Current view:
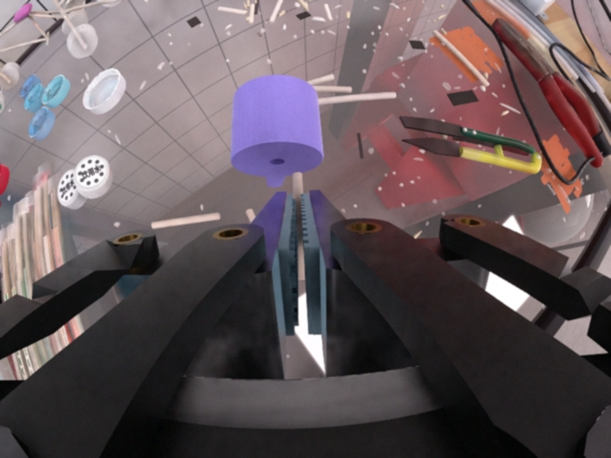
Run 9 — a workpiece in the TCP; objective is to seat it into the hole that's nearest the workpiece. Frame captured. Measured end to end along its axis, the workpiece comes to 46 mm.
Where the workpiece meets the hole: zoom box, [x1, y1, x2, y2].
[260, 110, 380, 230]
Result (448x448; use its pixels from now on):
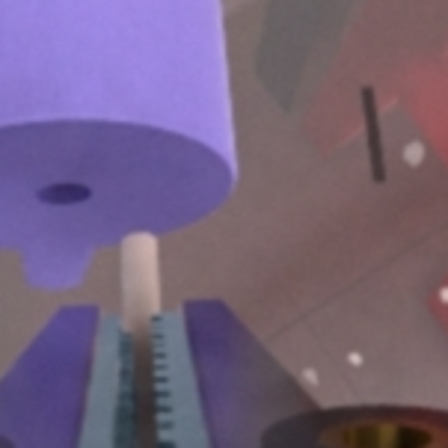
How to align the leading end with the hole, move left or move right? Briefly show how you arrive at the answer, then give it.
Leading end at (138, 236), hole at (63, 194)
Gap along the axis ≈ 7.3 mm
Pushed straight in, it lands at (135, 179)
Its miss has a component of 72.1 px right
Scale that way ≈ 8.26 px/mm
Offset = 72.1 / 8.26 = 8.7 mm
So: left
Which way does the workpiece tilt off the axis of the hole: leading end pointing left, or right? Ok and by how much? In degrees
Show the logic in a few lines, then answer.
Leading end at (138, 236)
20 mm back along its center line: (146, 402)
If it were straight, that would be at (148, 402)
The difference has a component of 2.7 px left
At about 8.83 px/mm, that's 2.7 / 8.83 = 0.3 mm
Its back end leans asin(0.3 / 20) = 1° that way, so its leading end points right
So: right, 1°
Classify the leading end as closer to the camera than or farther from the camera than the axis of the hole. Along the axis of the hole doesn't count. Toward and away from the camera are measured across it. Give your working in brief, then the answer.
Leading end at (138, 236), hole at (63, 194)
Gap along the axis ≈ 7.3 mm
Pushed straight in, it lands at (135, 179)
Its miss has a component of 10.6 px closer to the camera
Scale that way ≈ 3.14 px/mm
Offset = 10.6 / 3.14 = 3.4 mm
So: closer
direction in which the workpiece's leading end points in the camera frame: [-0.05, -0.99, 0.16]
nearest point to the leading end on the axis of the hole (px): (66, 249)
